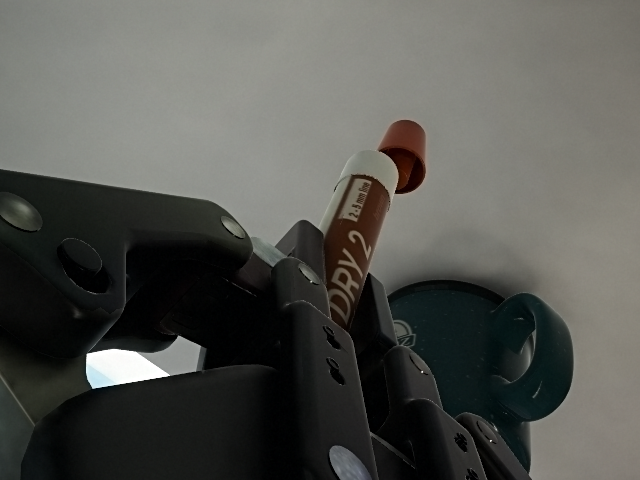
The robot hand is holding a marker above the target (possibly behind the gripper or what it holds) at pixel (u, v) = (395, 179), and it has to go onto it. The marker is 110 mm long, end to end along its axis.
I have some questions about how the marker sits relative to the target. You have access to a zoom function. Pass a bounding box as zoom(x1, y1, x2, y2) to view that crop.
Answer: zoom(310, 110, 430, 230)
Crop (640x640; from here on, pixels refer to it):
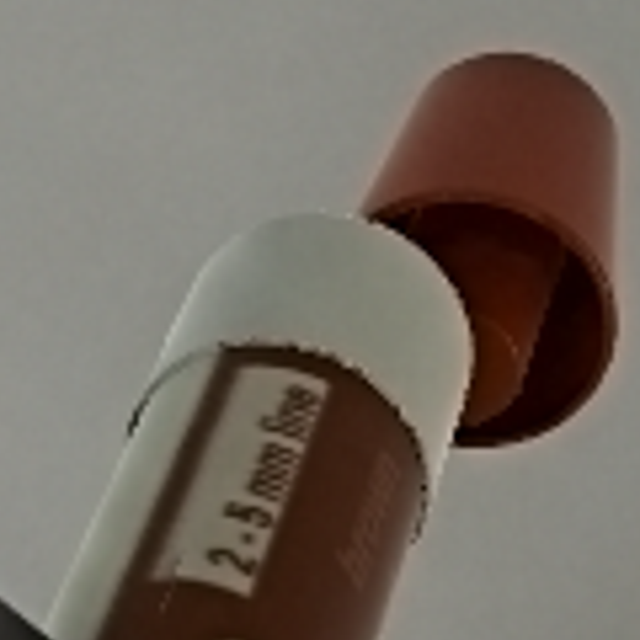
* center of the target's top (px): (454, 369)
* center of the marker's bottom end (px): (329, 336)
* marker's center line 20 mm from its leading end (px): (265, 507)
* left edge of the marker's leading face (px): (188, 297)
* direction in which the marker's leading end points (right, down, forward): [0.24, -0.56, 0.79]
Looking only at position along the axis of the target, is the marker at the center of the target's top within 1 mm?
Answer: no
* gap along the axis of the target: 4 mm
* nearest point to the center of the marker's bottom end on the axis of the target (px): (445, 405)
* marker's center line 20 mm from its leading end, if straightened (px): (273, 522)
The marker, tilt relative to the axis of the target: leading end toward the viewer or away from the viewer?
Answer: away
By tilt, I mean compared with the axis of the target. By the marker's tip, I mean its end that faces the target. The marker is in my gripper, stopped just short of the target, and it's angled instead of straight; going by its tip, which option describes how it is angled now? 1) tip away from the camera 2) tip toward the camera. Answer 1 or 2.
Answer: 1
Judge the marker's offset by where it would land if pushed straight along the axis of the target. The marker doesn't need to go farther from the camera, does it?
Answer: Yes, it does.
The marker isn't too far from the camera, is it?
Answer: No, it isn't.
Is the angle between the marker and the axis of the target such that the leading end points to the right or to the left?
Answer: right
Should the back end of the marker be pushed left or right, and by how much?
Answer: Right, 2°
